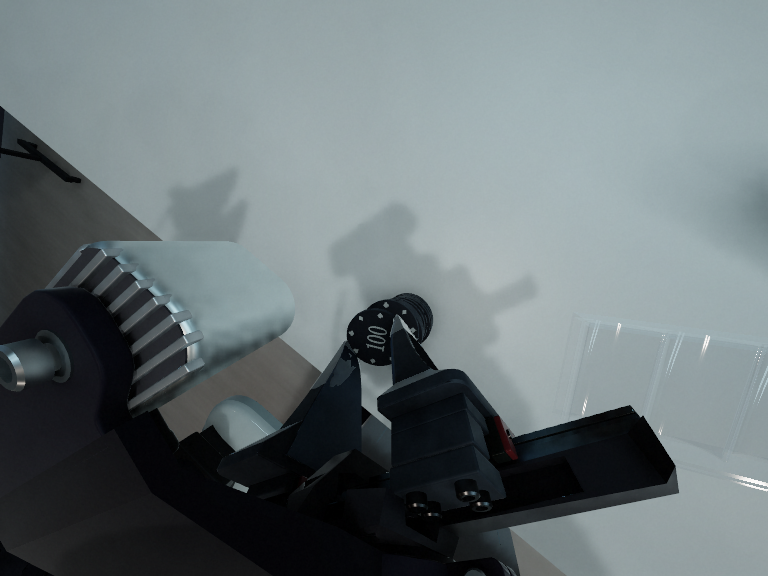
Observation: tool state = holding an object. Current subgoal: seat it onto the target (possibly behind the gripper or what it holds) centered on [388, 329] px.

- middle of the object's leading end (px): [377, 336]
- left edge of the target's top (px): [360, 327]
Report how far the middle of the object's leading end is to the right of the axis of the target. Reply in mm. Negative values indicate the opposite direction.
-5.5
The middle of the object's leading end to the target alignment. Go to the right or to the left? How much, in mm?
right, 5.5 mm
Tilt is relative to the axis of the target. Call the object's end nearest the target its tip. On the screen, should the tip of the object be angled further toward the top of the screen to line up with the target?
No
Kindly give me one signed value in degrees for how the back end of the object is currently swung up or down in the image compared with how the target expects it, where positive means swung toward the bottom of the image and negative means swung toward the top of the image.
+9.8°
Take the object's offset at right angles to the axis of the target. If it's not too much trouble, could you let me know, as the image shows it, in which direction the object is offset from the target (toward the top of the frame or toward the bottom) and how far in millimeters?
Toward the bottom of the frame, 3.5 mm
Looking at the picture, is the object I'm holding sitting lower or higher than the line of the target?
lower
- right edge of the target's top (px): [418, 332]
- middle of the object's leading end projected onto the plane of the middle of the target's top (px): [380, 334]
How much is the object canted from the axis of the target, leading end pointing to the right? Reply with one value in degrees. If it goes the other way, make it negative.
-7.2
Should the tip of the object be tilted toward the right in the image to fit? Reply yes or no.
yes
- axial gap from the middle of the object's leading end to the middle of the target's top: 4.9 mm
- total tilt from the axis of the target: 12.2°
